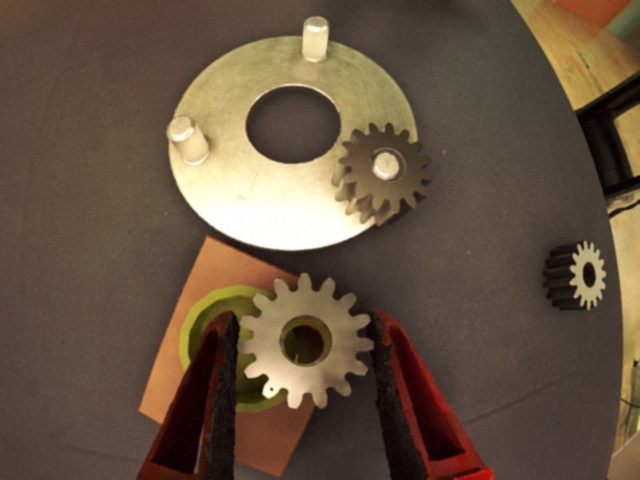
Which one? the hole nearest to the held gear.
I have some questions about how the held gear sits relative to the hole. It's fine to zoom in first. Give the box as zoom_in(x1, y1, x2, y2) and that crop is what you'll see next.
zoom_in(100, 120, 460, 480)
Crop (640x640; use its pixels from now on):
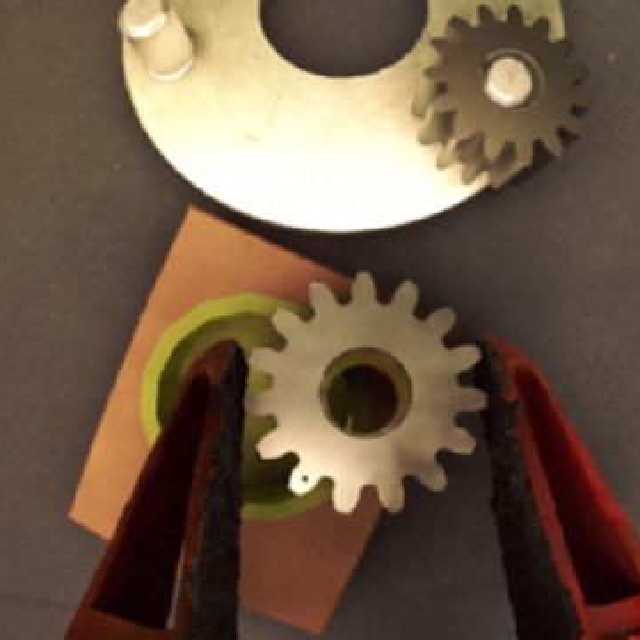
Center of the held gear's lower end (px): (362,399)
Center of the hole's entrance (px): (250,411)
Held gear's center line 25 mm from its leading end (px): (365,392)
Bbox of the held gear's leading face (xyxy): [263, 304, 459, 495]
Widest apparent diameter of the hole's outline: 199 px
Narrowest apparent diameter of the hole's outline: 187 px
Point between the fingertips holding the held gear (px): (362,362)
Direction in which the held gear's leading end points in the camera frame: [-0.07, 0.38, 0.92]

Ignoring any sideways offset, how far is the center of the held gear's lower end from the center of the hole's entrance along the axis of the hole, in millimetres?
Hard to tell from nearly end-on: probably 0 to 13 mm. A look from the side would help.
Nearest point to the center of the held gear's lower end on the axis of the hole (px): (245,416)
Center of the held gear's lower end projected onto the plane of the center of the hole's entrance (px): (361,394)

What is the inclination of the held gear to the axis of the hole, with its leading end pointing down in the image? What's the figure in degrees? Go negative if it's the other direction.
12

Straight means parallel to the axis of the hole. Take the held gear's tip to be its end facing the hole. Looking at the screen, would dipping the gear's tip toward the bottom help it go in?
No

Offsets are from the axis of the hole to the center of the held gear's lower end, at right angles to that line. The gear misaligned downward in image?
No

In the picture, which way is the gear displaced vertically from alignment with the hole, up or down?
Up

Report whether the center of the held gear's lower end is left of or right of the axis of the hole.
Right

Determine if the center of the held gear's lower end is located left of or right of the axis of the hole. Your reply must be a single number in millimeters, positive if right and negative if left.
25
